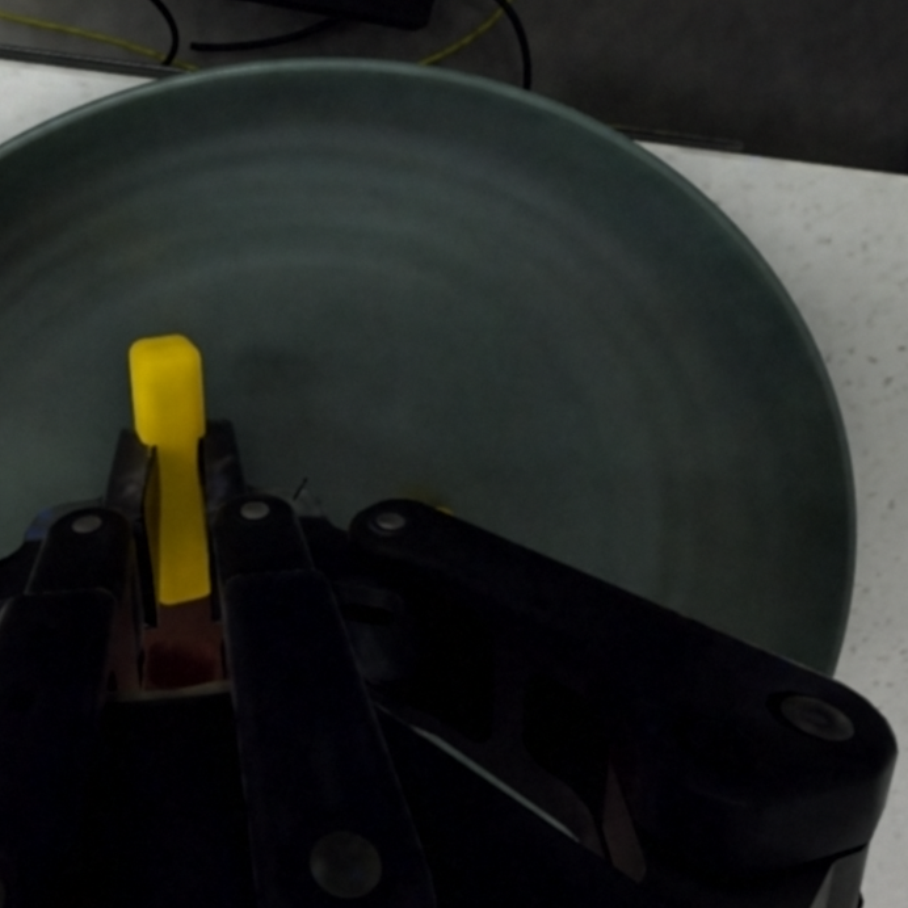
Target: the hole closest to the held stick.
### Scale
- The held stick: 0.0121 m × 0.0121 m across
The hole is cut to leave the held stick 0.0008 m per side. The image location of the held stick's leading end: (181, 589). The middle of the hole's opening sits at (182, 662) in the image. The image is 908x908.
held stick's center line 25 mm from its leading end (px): (173, 477)
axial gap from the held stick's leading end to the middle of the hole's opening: 13.1 mm
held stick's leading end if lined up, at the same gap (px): (184, 604)
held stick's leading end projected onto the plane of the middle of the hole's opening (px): (179, 645)
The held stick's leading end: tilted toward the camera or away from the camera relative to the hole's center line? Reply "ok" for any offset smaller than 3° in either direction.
ok
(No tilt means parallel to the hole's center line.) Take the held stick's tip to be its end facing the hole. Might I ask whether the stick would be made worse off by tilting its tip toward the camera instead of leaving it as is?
No
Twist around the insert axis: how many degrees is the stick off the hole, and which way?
13°, counterclockwise
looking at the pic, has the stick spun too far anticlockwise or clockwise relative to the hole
anticlockwise
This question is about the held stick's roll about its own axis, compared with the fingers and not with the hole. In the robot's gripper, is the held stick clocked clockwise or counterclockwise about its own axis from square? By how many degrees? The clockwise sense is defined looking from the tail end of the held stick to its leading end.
13° counterclockwise
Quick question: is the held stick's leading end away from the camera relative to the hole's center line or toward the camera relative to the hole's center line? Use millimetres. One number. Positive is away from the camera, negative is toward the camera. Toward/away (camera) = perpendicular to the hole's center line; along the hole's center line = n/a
5.3
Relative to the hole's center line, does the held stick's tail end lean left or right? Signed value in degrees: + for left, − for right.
6
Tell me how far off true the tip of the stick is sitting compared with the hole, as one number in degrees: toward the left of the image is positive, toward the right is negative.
-6°
